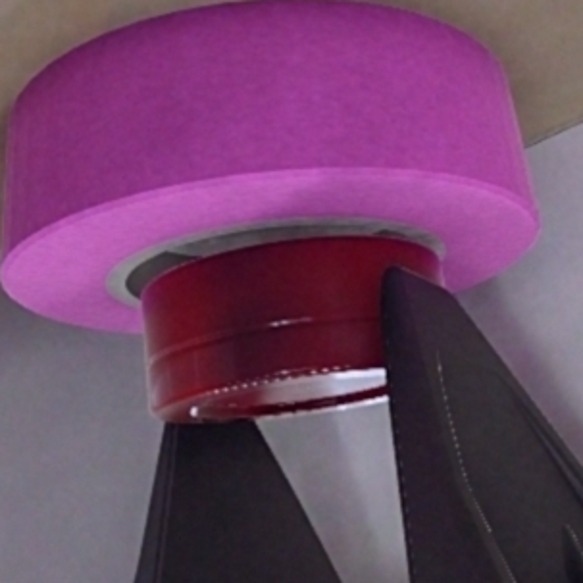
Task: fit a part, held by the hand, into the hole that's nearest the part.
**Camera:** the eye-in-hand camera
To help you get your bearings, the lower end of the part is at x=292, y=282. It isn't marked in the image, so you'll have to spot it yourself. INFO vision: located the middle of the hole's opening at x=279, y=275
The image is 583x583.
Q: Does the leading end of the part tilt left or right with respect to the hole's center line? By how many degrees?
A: 1° left
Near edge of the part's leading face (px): x=289, y=238
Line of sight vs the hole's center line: 74°
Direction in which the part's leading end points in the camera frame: [-0.13, -0.90, 0.41]
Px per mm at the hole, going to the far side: 1.8
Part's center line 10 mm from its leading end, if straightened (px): x=299, y=350
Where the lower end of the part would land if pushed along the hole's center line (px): x=291, y=270
